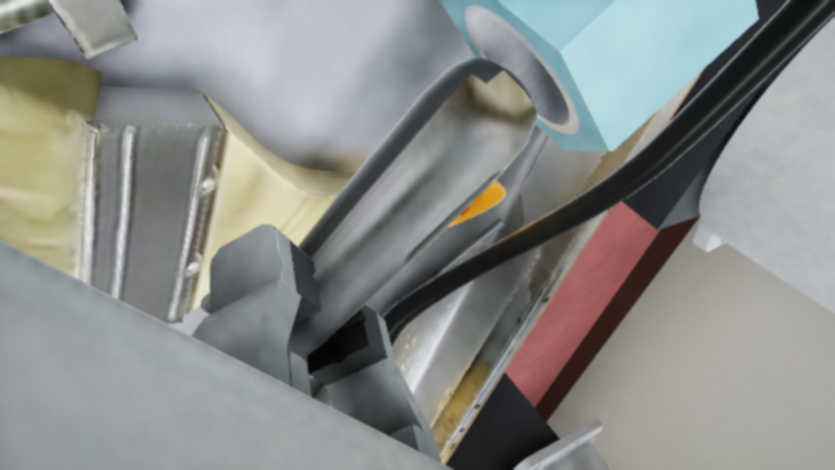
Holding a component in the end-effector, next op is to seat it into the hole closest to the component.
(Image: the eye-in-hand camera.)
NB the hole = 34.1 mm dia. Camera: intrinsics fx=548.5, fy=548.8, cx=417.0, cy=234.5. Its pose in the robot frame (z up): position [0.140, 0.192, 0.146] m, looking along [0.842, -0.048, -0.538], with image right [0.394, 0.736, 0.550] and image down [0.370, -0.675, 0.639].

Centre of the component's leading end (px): [513, 79]
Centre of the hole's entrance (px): [519, 73]
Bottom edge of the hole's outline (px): [565, 124]
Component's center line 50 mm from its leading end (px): [379, 224]
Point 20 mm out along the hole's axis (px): [459, 128]
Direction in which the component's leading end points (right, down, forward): [0.68, -0.73, 0.02]
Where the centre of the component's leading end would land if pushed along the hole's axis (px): [516, 75]
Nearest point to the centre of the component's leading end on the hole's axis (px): [516, 76]
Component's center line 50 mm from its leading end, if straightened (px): [368, 212]

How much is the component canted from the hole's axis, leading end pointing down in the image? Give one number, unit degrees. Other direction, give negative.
-4

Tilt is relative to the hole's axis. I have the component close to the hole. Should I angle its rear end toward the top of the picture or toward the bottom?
Top

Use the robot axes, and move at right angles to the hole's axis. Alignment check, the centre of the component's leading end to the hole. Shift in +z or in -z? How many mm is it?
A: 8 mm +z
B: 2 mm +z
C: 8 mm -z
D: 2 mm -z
B

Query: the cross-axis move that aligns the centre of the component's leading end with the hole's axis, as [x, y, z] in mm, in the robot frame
[-2.9, 0.0, 2.3]

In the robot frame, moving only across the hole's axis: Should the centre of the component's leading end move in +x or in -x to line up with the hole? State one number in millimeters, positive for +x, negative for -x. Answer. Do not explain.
-3

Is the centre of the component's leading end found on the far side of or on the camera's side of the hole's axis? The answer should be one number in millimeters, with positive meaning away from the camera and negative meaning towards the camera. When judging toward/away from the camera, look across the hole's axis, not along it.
+4

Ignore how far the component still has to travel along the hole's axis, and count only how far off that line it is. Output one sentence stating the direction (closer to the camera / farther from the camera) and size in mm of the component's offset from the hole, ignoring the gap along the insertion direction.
The component is 4 mm farther from the camera.

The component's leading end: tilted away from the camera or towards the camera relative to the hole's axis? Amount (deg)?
Away, 4°

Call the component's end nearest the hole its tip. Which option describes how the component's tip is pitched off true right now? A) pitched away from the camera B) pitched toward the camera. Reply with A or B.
A
